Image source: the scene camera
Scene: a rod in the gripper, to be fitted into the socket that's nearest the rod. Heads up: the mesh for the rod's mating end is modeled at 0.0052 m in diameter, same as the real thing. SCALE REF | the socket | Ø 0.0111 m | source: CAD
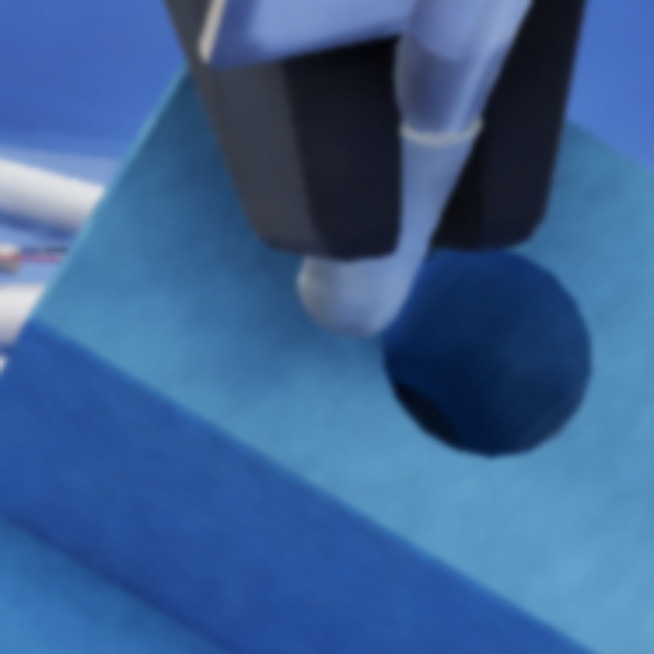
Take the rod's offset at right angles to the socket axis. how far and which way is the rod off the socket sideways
8.0 mm left
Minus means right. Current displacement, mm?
8.0 mm
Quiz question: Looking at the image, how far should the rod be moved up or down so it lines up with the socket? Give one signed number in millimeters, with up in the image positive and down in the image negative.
-1.4 mm
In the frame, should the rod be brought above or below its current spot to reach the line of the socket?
Below
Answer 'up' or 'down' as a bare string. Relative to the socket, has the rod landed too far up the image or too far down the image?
up
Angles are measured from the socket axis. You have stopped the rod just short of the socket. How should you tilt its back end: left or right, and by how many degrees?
Right, 3.2°
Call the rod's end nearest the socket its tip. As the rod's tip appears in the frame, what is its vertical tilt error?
Tip tilted down
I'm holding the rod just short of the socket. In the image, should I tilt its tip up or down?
Up
